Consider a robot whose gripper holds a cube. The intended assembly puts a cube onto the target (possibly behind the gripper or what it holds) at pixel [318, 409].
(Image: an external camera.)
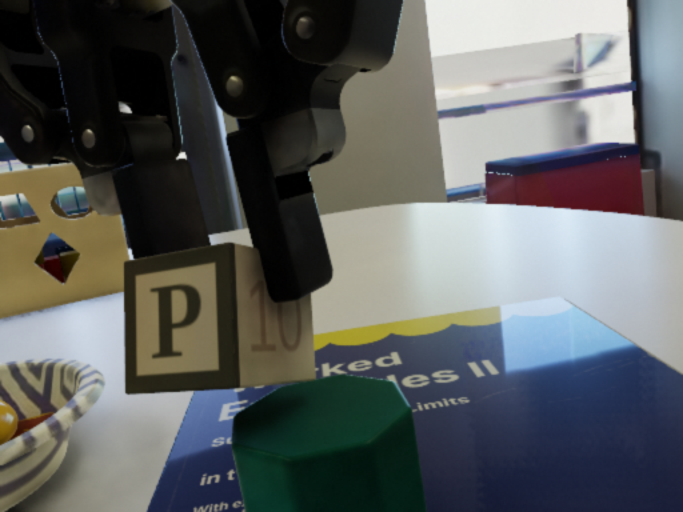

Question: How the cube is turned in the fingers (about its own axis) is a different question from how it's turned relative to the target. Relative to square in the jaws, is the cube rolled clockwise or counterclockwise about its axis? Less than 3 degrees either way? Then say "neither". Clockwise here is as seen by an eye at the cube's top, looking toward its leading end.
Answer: neither
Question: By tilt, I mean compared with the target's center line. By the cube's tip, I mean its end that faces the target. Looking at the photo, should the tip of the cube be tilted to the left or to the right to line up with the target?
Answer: To the right.
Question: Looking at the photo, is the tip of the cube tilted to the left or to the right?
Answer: To the left.
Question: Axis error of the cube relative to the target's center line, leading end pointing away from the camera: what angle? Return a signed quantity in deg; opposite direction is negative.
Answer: -21
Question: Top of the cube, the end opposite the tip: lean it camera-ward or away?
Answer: Camera-ward
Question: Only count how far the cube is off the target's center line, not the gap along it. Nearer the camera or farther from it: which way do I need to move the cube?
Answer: Nearer the camera.
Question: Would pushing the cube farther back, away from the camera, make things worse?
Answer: Yes
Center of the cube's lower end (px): [225, 387]
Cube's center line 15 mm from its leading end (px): [222, 319]
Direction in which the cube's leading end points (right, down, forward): [0.07, 0.98, -0.17]
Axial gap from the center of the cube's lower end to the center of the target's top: 0.8 cm
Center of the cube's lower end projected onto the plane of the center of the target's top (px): [231, 419]
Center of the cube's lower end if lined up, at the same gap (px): [313, 377]
